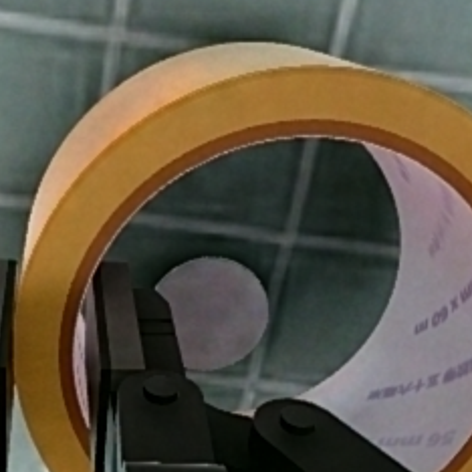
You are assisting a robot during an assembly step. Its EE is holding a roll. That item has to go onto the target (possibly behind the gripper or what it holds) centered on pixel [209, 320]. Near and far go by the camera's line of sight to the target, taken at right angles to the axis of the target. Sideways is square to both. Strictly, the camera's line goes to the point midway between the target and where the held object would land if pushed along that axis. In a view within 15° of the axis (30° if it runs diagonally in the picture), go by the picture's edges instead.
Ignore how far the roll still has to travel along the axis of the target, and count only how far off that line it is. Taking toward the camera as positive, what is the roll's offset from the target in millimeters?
12 mm
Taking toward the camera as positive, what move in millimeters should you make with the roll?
-12 mm
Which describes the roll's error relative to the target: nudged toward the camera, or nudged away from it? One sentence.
It's nudged toward the camera.
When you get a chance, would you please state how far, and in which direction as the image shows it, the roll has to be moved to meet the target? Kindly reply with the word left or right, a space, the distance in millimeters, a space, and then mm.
left 11 mm
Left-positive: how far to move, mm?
11 mm
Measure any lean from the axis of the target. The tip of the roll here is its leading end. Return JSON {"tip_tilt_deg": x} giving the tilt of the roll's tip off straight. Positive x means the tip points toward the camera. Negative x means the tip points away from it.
{"tip_tilt_deg": -4.0}
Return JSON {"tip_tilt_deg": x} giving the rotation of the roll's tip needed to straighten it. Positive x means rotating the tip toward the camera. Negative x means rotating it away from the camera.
{"tip_tilt_deg": 4.0}
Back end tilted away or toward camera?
toward
